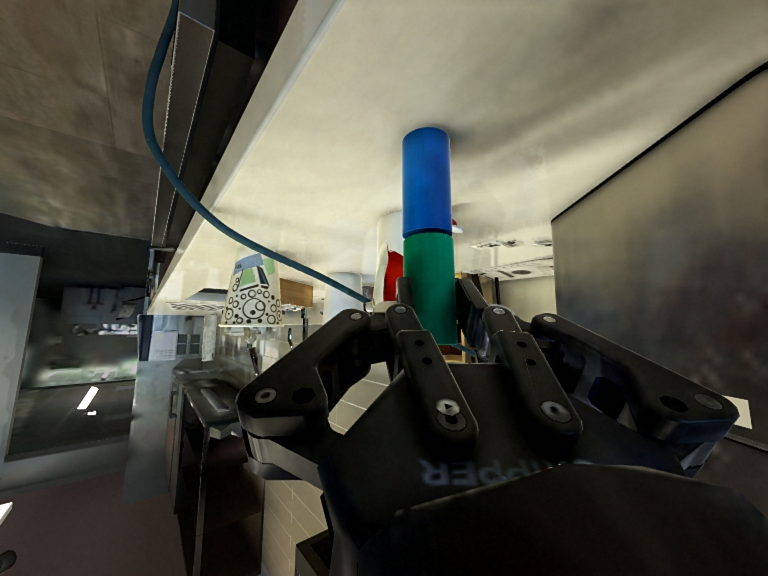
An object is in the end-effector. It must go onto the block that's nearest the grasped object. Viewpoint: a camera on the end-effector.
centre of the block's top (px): (427, 236)
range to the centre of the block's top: 18.2 cm

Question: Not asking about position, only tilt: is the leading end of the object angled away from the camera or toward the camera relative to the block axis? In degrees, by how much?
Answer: away, 3°

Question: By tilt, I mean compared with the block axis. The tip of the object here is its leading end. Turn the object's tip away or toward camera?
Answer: toward
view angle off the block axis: 73°
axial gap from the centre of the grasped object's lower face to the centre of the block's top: 3 mm
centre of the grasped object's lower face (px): (427, 241)
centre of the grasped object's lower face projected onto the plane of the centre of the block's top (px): (427, 236)
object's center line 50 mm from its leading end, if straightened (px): (429, 325)

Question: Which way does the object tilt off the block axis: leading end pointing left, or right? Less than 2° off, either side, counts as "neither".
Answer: neither
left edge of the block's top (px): (402, 237)
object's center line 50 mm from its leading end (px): (430, 325)
